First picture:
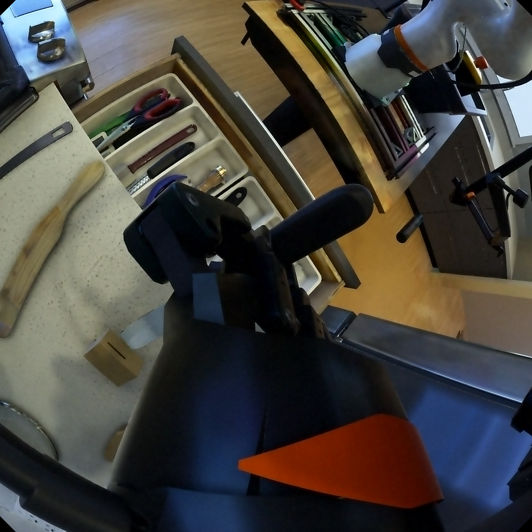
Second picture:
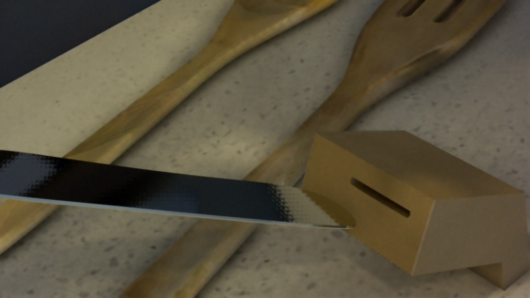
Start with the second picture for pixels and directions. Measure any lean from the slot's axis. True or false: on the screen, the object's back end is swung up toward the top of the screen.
True

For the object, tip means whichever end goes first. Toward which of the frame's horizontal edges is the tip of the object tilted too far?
Toward the bottom edge

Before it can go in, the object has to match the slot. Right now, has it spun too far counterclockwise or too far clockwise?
clockwise

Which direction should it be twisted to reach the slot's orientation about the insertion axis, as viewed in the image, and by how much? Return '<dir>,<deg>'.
counterclockwise,4

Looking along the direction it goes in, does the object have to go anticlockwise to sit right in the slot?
Yes

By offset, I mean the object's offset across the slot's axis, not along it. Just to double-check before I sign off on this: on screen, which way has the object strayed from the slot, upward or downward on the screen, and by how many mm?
Downward, 3.2 mm

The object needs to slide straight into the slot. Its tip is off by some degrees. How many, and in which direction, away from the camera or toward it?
4 degrees, away from the camera.

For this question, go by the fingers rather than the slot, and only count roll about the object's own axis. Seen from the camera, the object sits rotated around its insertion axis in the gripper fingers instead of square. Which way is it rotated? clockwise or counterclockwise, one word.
clockwise

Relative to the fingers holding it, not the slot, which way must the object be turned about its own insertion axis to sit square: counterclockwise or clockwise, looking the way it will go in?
Counterclockwise
